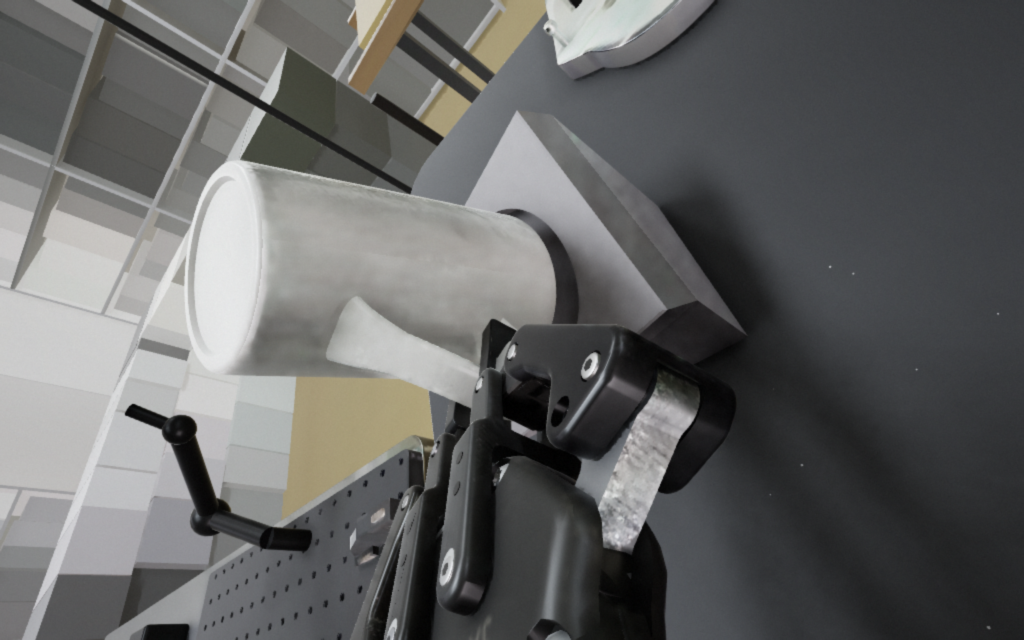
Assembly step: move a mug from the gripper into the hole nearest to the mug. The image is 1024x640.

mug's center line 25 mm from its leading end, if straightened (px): (451, 305)
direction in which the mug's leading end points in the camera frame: [0.67, 0.05, 0.74]
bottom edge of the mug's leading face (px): (495, 381)
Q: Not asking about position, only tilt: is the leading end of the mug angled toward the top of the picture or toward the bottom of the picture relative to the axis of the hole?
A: down
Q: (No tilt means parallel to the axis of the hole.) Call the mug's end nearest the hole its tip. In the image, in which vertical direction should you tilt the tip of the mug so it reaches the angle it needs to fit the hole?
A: Up
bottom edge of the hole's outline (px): (530, 374)
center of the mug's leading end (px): (491, 297)
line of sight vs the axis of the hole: 48 deg
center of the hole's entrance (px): (514, 293)
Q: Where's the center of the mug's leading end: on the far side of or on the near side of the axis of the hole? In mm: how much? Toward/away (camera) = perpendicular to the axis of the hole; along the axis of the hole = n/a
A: 0 mm
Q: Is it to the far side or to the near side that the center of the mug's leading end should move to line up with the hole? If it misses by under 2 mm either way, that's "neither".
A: neither
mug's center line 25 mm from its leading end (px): (453, 293)
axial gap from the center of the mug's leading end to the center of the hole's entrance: 17 mm
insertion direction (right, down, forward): [0.74, -0.18, 0.65]
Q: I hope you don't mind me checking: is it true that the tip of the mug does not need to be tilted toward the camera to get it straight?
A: No
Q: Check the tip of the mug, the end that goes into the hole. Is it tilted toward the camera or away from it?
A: Away from it
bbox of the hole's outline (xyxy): [464, 208, 578, 373]
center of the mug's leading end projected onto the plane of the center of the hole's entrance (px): (514, 293)
